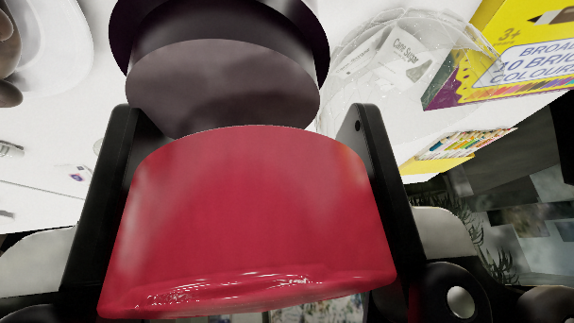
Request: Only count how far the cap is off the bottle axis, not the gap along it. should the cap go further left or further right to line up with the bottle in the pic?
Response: further left
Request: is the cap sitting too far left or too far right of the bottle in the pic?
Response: too far right
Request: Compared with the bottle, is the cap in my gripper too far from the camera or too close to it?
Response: It's too far from the camera.
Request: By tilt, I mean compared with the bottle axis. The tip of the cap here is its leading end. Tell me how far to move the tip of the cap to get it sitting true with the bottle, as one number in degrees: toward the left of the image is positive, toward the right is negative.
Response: 2°
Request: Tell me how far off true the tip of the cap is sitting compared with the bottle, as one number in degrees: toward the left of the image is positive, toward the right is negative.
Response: -2°
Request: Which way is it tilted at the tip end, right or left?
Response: right
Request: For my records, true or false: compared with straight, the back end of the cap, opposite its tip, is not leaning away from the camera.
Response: True
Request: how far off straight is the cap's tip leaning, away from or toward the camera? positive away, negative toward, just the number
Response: +11°
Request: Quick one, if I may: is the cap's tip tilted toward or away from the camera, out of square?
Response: Away
